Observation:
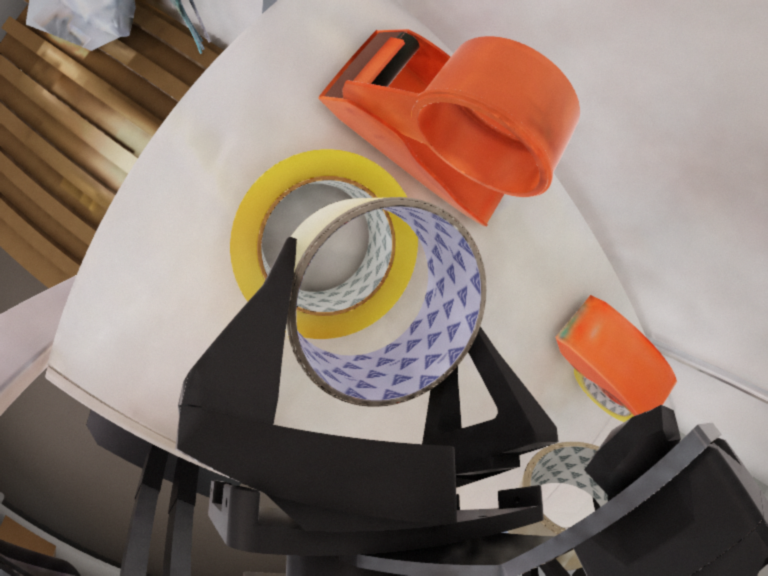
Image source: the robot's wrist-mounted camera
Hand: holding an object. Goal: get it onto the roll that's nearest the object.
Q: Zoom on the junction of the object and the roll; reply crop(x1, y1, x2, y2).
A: crop(130, 40, 540, 450)
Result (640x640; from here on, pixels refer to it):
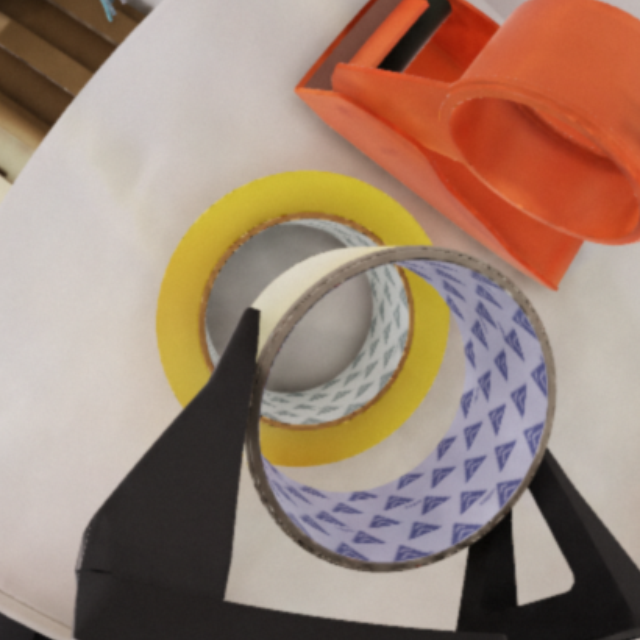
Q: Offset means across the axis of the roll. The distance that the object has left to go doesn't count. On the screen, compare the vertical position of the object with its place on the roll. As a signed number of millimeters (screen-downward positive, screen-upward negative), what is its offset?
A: +13.4 mm
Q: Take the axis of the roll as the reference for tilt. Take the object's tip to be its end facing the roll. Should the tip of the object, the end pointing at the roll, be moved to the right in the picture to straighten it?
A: Yes
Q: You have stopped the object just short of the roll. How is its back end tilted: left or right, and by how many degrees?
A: Right, 2°
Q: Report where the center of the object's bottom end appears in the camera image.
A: (359, 380)
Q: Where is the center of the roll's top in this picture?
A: (310, 324)
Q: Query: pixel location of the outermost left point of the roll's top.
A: (155, 337)
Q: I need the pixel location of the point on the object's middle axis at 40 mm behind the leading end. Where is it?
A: (411, 416)
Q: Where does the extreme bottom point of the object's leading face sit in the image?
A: (362, 499)
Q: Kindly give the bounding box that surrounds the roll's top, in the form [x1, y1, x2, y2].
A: [155, 169, 448, 467]
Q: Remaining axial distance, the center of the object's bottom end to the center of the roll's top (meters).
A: Can't tell exactly when looking along the axis: about 0.0260 to 0.0460 m. A side view would help.
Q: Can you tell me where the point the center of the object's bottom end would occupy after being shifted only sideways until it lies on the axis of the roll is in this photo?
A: (331, 340)
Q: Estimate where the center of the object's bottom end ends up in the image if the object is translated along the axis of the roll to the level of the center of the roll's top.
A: (334, 359)
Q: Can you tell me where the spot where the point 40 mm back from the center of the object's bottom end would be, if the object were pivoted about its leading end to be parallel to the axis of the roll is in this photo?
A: (405, 420)
